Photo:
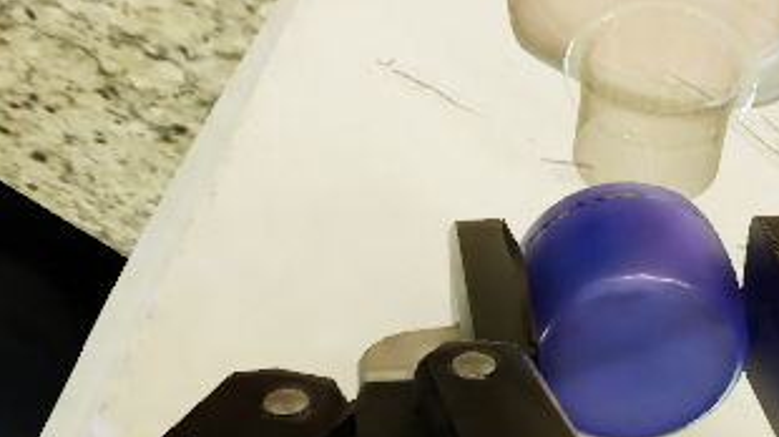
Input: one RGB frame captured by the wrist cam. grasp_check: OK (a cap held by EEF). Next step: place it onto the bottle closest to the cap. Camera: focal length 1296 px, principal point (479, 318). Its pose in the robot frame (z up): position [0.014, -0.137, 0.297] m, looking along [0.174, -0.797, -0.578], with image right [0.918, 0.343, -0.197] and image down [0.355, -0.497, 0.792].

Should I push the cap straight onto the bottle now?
No. Swing the cap's rear end 14 degrees to the left and 18 degrees further from the camera, pivoting on its leading end. Shift the cap 1.6 mm to the right and 6.0 mm further from the camera. Then push it straight on.

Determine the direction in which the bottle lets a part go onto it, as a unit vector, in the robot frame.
[0.00, 0.00, -1.00]

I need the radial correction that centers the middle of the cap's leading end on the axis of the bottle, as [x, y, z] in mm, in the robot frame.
[3.4, -5.1, 0.0]

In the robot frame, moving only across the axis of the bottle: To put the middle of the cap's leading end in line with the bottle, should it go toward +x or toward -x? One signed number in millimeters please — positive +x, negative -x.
3.4
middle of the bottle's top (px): (644, 160)
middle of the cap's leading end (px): (615, 269)
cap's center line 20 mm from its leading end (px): (636, 357)
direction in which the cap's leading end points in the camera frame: [-0.06, -0.60, 0.80]

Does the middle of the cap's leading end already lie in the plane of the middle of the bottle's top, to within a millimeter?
no
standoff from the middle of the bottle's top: 27.4 mm
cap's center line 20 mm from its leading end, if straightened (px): (594, 385)
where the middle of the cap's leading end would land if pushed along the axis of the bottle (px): (639, 131)
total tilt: 22 degrees
